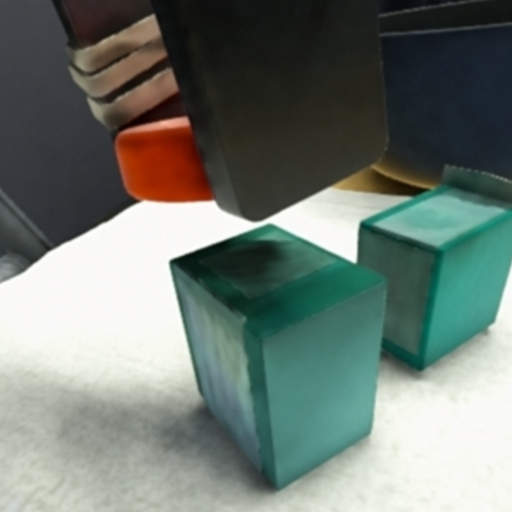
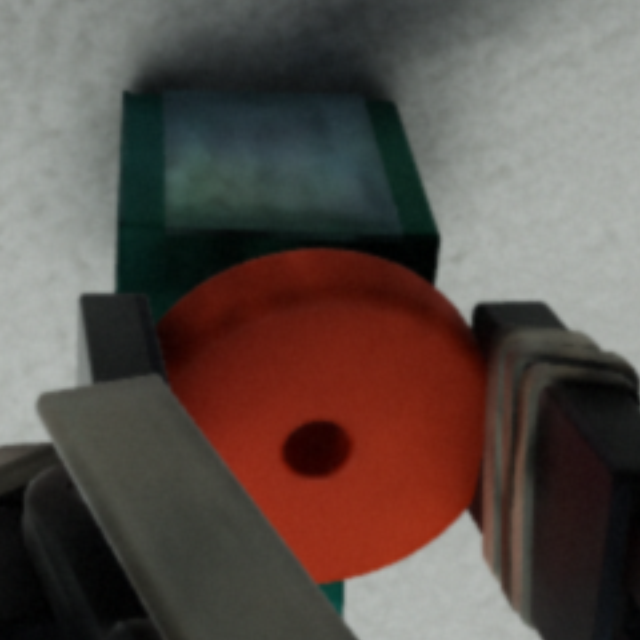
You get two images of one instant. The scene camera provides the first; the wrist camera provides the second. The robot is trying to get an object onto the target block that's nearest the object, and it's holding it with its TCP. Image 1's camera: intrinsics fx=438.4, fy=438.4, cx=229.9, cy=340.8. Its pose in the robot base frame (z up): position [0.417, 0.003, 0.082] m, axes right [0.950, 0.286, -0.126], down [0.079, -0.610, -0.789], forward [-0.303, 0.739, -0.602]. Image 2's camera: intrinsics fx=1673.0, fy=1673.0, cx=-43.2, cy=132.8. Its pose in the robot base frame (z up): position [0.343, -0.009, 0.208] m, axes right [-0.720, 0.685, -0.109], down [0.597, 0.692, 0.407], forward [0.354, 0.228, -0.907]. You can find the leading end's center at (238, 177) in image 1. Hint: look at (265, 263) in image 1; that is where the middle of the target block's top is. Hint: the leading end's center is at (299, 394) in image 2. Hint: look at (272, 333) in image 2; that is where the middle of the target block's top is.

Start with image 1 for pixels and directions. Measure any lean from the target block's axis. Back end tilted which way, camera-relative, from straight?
Away from the camera.

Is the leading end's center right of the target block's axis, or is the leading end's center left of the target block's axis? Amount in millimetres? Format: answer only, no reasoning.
left, 3.0 mm

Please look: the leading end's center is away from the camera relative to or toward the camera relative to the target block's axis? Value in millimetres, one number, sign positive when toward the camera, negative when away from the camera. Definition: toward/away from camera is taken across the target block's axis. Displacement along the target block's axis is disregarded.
-0.1
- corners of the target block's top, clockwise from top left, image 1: (163, 256), (270, 217), (389, 272), (257, 334)
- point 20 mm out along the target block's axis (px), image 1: (255, 149)
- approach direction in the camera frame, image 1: [0.13, 0.79, 0.60]
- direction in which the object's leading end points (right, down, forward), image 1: [0.14, 0.86, 0.49]
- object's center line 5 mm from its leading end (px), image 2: (309, 423)
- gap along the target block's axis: 16.1 mm
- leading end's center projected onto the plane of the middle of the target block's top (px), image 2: (288, 314)
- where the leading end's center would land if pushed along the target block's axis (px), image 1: (248, 265)

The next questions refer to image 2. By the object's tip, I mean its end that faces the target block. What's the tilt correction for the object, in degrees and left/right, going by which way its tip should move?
6.2° right

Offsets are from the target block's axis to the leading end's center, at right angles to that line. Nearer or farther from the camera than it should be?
nearer

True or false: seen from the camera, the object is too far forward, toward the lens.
True

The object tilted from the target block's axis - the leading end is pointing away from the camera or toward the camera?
toward

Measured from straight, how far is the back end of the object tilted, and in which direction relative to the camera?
4.3°, away from the camera
